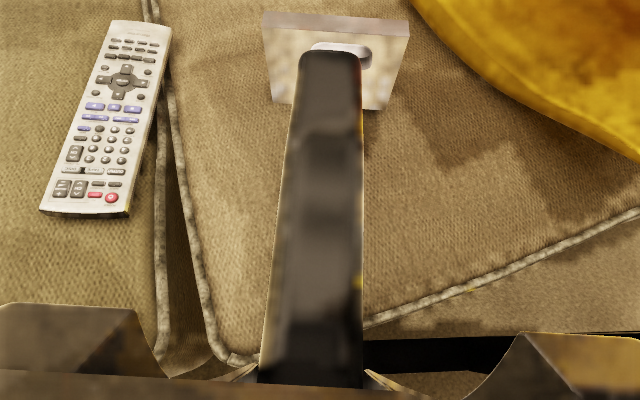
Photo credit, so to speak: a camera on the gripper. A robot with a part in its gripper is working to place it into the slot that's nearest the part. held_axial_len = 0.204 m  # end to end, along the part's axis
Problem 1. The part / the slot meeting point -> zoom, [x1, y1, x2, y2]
[170, 10, 460, 300]
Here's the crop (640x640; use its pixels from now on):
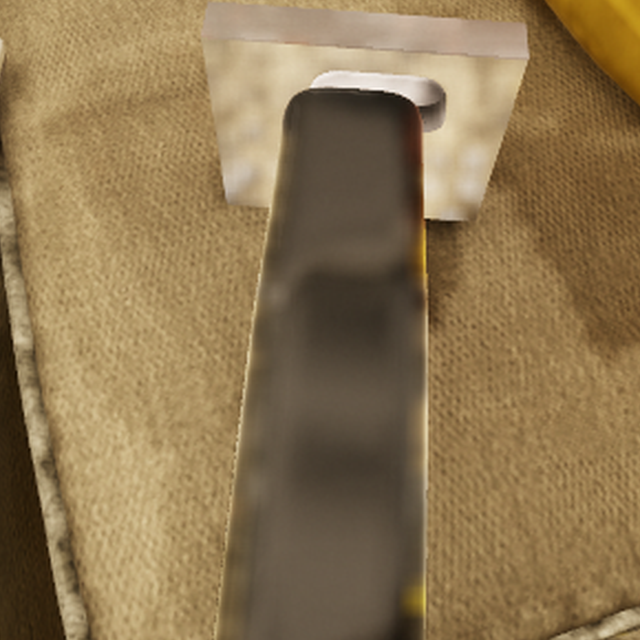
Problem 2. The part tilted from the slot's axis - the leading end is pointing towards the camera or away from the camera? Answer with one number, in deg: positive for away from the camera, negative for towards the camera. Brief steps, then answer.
If it were straight, the part would be seen about 40° from end-on
It's seen about 45° from end-on
Its rear end leans 45 - 40 = 5° away from the camera, so its leading end points towards the camera
So: -5
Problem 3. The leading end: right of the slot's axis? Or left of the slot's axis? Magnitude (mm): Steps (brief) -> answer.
Leading end at (354, 107), slot at (376, 104)
Gap along the axis ≈ 5.4 mm
Pushed straight in, it lands at (354, 95)
Its miss has a component of 22.6 px left
Scale that way ≈ 3.2 px/mm
Offset = 22.6 / 3.2 = 7.1 mm
So: 7.1 mm left
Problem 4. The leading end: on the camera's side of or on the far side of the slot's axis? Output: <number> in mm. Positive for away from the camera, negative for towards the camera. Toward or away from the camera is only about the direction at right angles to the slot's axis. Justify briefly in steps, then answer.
Leading end at (354, 107), slot at (376, 104)
Gap along the axis ≈ 5.4 mm
Pushed straight in, it lands at (354, 95)
Its miss has a component of 8.6 px towards the camera
Scale that way ≈ 2.72 px/mm
Offset = 8.6 / 2.72 = 3.2 mm
So: -3.2
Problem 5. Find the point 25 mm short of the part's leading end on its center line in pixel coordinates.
(349, 173)
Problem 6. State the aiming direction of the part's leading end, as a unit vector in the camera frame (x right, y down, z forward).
[0.06, -0.93, 0.35]
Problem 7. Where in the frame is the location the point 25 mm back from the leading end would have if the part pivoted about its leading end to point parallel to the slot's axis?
(349, 168)
